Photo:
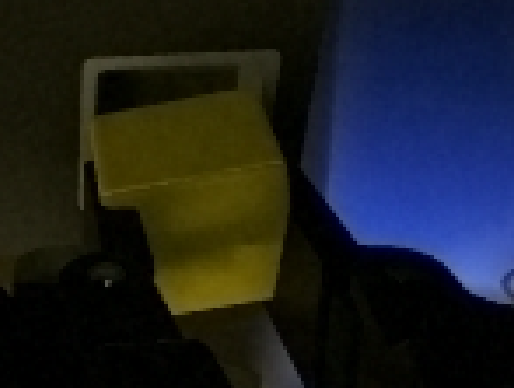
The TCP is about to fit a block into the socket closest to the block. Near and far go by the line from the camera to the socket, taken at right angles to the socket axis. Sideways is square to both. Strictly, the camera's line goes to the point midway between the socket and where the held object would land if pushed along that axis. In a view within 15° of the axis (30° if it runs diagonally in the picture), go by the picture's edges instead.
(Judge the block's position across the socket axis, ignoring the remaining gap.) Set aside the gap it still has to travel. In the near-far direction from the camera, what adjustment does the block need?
Move it nearer the camera.
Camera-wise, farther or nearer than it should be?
Farther
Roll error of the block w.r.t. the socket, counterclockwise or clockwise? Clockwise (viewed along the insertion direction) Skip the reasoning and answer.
Counterclockwise
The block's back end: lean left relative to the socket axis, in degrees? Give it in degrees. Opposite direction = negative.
3
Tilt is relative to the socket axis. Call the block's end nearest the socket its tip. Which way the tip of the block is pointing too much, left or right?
It points too much to the right.
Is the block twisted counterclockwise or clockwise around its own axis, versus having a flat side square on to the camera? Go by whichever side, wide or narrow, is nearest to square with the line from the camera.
Clockwise
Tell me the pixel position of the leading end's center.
(181, 163)
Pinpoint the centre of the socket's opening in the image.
(175, 134)
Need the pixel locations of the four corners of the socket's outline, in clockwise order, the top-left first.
(97, 70), (266, 62), (247, 192), (92, 201)
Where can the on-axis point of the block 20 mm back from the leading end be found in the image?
(201, 240)
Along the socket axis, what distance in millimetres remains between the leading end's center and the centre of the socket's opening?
4.5 mm
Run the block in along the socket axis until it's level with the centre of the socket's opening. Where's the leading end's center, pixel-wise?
(175, 147)
